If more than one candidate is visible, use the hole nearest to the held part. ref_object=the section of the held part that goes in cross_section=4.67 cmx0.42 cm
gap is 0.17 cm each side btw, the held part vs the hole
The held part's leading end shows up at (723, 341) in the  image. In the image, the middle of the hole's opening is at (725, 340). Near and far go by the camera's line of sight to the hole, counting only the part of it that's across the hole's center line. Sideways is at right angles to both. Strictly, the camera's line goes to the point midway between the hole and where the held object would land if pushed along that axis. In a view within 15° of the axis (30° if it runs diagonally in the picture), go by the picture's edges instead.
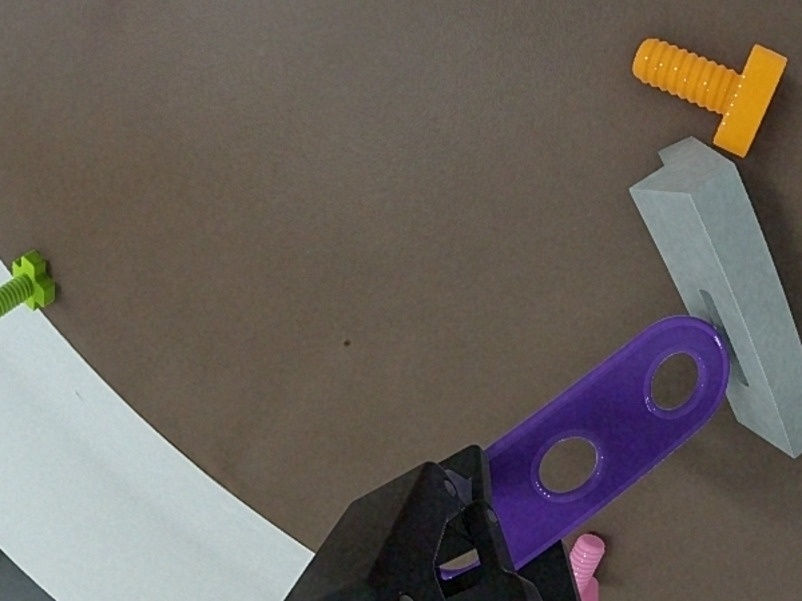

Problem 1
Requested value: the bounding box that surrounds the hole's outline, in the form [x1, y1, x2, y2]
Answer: [697, 287, 750, 388]

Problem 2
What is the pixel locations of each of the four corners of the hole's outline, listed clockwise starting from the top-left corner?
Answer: (697, 287), (709, 291), (750, 388), (739, 382)

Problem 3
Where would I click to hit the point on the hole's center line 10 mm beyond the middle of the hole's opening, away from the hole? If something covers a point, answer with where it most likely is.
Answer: (707, 355)

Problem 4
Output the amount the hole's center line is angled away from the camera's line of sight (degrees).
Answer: 69°

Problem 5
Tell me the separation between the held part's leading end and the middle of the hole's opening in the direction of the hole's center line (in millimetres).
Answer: 1.0 mm

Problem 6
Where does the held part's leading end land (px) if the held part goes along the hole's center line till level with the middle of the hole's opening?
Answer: (725, 340)

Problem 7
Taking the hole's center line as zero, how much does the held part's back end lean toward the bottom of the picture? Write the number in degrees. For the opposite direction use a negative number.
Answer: 1

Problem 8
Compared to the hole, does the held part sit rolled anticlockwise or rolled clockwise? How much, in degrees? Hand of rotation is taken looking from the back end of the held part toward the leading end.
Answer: anticlockwise, 1°

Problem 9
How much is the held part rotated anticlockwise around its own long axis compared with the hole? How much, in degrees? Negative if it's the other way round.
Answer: 1

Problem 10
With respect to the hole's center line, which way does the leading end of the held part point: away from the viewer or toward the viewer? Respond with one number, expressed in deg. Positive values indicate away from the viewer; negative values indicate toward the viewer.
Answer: 2

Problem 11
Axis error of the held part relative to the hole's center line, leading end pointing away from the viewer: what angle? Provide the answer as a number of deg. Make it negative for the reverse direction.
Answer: 2

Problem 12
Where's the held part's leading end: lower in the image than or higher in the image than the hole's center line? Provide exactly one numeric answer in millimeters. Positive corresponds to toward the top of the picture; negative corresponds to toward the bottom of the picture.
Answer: 0.2
